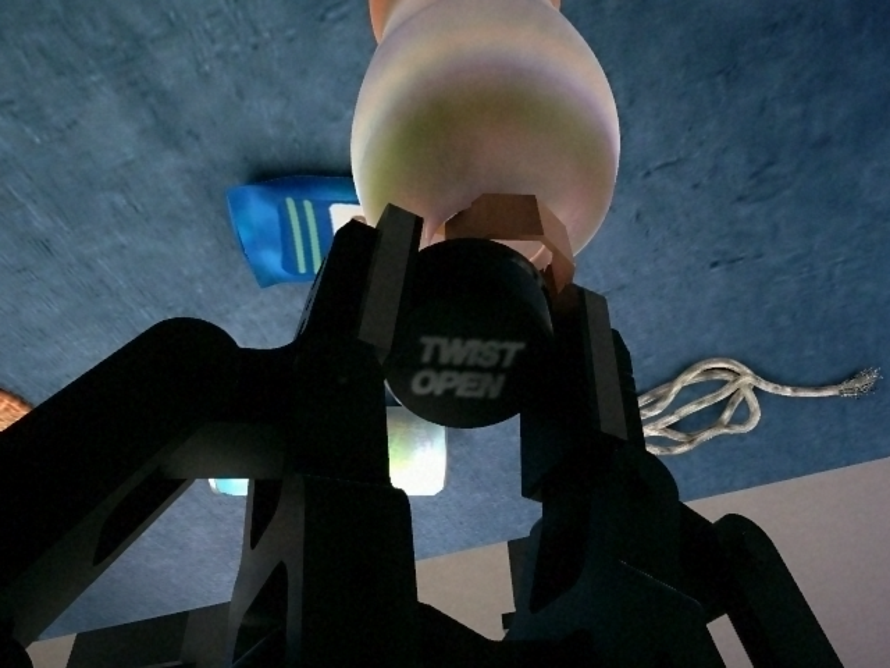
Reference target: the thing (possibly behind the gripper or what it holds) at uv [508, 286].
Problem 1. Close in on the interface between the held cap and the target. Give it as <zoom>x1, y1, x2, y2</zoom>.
<zoom>270, 120, 660, 510</zoom>
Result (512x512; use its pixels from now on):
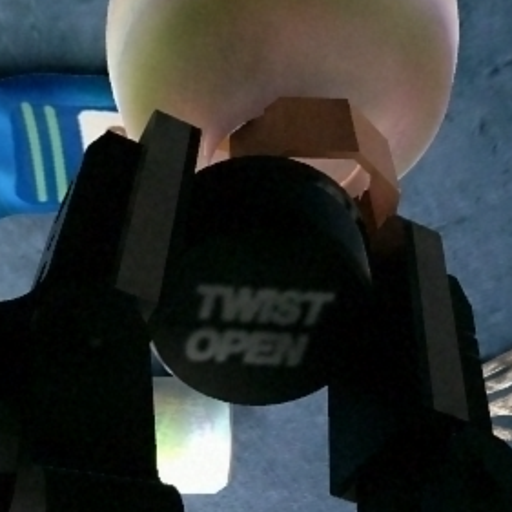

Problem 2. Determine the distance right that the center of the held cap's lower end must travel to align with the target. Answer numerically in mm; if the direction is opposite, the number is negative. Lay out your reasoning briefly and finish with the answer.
Leading end at (257, 255), target at (313, 218)
Gap along the axis ≈ 7.5 mm
Pushed straight on, it lands at (254, 222)
Its miss has a component of 58.8 px left
Scale that way ≈ 6.53 px/mm
Offset = 58.8 / 6.53 = 9.0 mm
Final answer: 9.0

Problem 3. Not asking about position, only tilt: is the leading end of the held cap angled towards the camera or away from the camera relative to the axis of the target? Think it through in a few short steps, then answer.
Leading end at (257, 255)
10 mm back along its center line: (260, 294)
If it were straight, that would be at (261, 304)
The difference has a component of 9.4 px towards the camera
At about 5.05 px/mm, that's 9.4 / 5.05 = 1.9 mm
Its tail end leans asin(1.9 / 10) = 11° that way, so its leading end points away from the camera
Final answer: Away
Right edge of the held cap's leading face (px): (368, 242)
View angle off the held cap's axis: 32 degrees
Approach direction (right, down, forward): [-0.04, -0.70, 0.72]
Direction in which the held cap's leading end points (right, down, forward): [-0.02, -0.55, 0.83]
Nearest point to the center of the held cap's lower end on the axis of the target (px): (318, 251)
